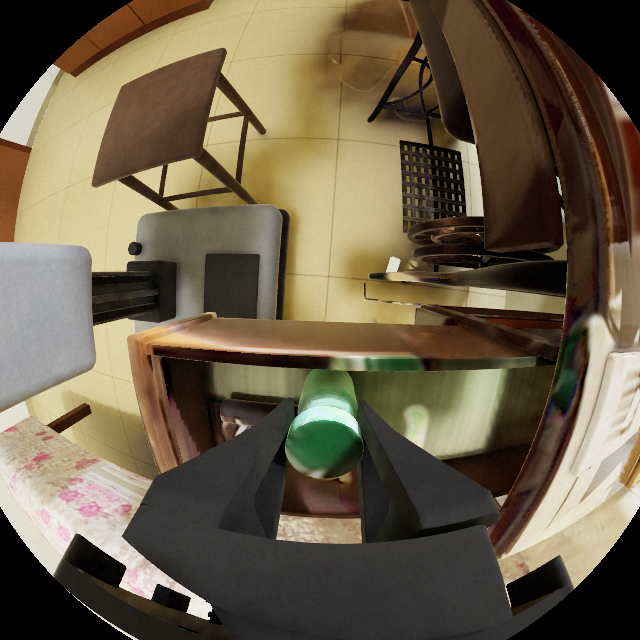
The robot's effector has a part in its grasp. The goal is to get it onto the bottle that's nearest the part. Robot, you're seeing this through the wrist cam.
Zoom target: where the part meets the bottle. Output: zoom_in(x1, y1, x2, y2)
zoom_in(270, 370, 380, 480)
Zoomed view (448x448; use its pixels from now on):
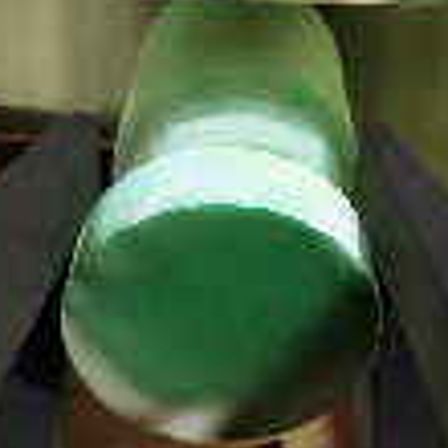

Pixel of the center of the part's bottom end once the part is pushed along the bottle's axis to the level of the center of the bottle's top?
[225, 221]

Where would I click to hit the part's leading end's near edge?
[227, 143]

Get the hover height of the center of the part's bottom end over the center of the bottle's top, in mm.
9

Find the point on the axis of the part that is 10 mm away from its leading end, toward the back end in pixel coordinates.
[221, 329]

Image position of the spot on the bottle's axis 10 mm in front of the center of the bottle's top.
[231, 289]

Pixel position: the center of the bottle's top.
[233, 237]

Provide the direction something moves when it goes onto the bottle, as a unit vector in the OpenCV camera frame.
[0.04, -0.16, 0.99]

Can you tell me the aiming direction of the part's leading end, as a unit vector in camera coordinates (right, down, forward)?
[0.03, -0.15, 0.99]

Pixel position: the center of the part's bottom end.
[222, 270]

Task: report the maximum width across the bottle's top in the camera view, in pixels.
228

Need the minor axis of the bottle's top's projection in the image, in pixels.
185

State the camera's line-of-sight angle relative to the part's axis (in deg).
35

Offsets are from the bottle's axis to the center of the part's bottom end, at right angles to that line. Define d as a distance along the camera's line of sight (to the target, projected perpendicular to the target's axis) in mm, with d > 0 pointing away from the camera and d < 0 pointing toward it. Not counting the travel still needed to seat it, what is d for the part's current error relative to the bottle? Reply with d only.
-2

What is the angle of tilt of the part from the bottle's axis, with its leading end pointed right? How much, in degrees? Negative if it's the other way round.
-1
